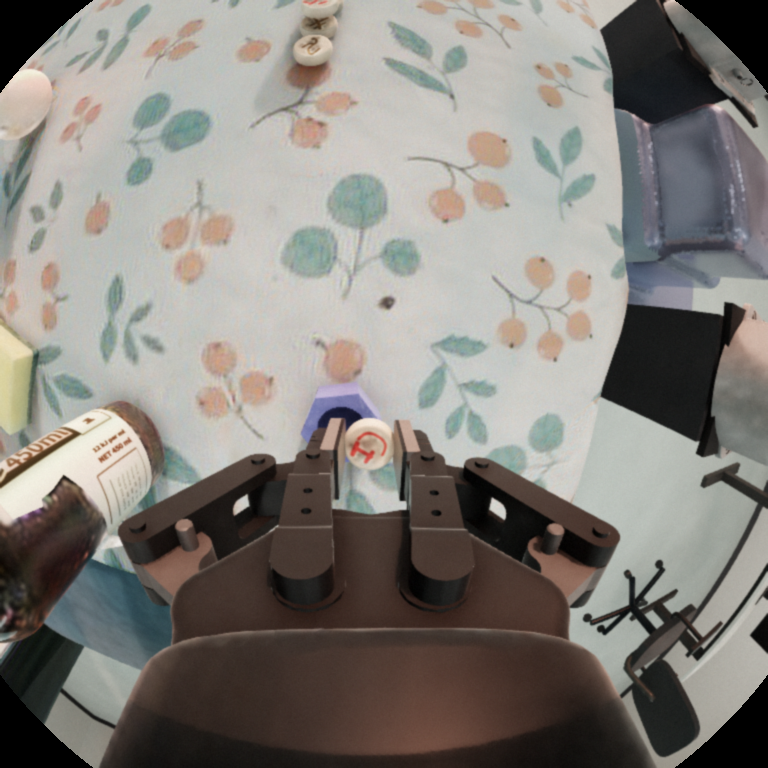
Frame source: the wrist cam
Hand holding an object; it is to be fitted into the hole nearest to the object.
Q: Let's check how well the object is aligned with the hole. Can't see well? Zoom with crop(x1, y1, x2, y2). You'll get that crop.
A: crop(280, 330, 470, 520)
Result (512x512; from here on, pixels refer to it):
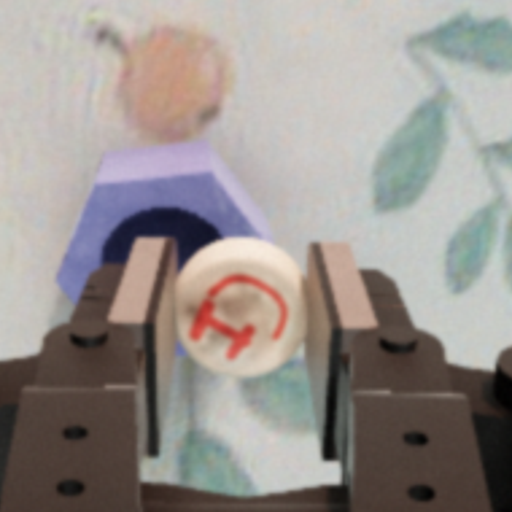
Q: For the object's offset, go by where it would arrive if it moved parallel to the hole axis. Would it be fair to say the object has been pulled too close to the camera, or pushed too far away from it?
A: pushed
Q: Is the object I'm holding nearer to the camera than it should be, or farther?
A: It's farther than it should be.
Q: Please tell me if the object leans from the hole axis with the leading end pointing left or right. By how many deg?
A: 5° right
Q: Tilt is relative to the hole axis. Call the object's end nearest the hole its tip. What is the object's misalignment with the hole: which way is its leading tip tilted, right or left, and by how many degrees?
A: Right, 5 degrees
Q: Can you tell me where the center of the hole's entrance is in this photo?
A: (165, 270)
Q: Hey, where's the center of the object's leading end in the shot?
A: (241, 296)
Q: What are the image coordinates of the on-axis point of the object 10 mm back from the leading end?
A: (240, 319)
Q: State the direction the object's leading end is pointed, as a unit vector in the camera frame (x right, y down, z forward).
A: [-0.03, -0.24, 0.97]
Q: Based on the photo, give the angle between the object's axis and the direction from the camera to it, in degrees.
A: 24
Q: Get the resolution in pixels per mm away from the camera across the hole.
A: 4.8
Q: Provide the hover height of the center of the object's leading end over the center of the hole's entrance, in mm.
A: 12
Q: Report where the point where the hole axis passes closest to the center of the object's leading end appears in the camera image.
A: (164, 296)
